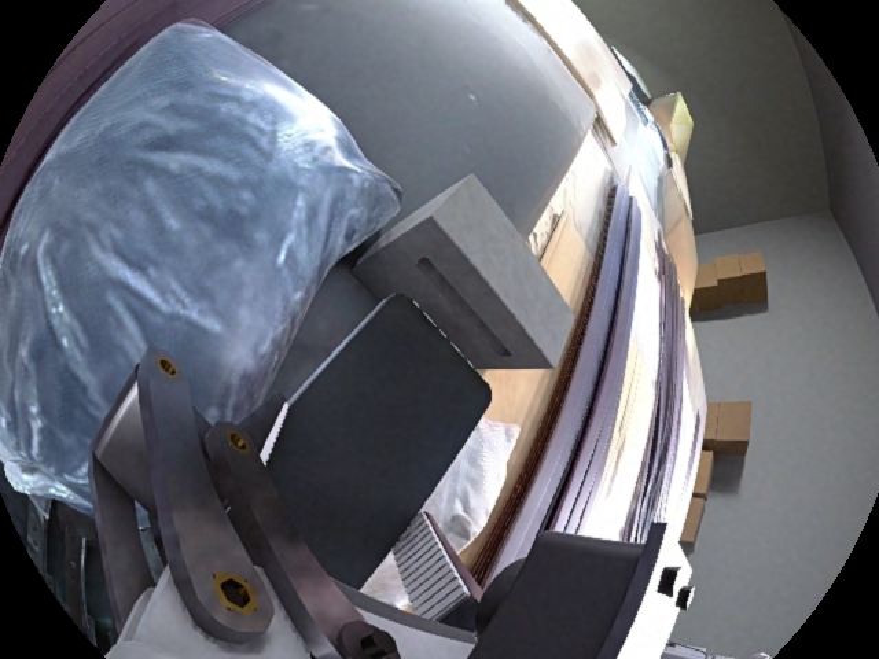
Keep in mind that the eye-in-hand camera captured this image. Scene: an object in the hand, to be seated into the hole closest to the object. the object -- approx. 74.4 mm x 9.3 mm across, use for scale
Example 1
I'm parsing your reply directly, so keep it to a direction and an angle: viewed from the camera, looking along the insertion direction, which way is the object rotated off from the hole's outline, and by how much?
counterclockwise 6.5°
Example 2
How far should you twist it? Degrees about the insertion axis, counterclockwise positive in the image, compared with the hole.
-6.5
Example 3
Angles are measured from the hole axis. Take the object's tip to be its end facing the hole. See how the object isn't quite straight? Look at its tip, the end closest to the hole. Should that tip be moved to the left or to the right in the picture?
Left
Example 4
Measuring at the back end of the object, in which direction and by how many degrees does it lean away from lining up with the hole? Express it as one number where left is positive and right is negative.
+4.6°
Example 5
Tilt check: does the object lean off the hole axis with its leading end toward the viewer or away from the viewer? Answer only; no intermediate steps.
away
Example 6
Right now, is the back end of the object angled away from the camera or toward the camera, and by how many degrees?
Toward the camera, 4.1 degrees
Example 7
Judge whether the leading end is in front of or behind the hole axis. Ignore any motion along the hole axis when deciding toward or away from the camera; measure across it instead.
in front
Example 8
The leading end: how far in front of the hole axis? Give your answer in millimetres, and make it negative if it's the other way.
4
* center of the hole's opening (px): (466, 311)
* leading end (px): (448, 344)
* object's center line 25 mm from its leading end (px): (419, 382)
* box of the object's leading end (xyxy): [398, 291, 494, 388]
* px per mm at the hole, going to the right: 1.9
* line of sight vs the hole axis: 58.2°
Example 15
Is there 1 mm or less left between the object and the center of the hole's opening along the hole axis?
no
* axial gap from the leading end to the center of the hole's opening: 24 mm
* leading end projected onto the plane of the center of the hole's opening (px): (470, 309)
